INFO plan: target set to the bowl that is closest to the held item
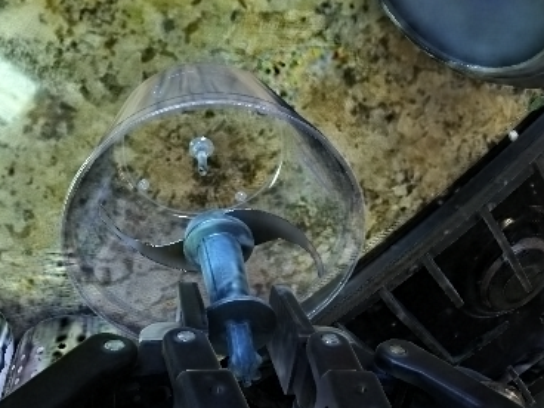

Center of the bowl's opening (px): (215, 248)
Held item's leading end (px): (216, 233)
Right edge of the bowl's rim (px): (359, 227)
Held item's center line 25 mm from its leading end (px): (222, 271)
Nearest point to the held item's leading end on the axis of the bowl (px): (215, 251)
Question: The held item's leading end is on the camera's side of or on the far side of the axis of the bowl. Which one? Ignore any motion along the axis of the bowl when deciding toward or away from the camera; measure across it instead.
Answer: Camera's side
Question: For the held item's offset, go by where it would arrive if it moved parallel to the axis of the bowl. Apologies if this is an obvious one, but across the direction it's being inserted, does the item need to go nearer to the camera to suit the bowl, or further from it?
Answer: further
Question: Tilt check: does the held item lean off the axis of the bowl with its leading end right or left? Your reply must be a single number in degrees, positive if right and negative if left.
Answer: -1
